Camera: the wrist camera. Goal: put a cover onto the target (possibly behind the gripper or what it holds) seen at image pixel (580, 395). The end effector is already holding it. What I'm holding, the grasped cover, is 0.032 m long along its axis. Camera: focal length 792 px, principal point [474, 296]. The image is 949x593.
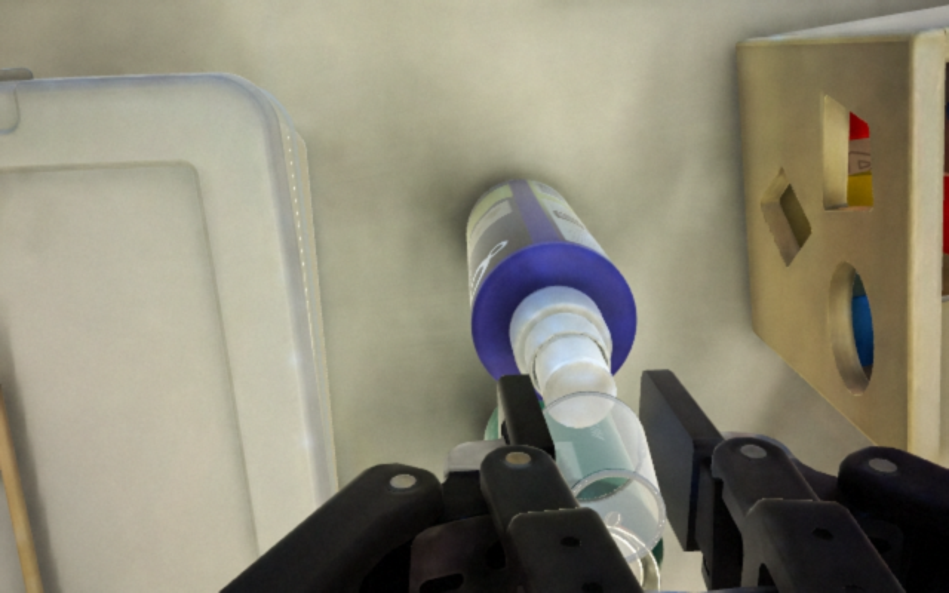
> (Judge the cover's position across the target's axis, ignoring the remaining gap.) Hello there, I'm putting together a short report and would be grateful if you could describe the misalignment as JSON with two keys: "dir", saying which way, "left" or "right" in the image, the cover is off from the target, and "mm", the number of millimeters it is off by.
{"dir": "left", "mm": 3}

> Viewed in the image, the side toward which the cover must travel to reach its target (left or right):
Right

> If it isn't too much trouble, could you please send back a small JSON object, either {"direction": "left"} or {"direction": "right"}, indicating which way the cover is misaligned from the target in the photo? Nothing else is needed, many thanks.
{"direction": "left"}

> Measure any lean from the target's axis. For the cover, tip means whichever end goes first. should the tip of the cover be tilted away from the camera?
no

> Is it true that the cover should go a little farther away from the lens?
No

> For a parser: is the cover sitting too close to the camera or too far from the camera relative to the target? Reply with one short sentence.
It is too far from the camera.
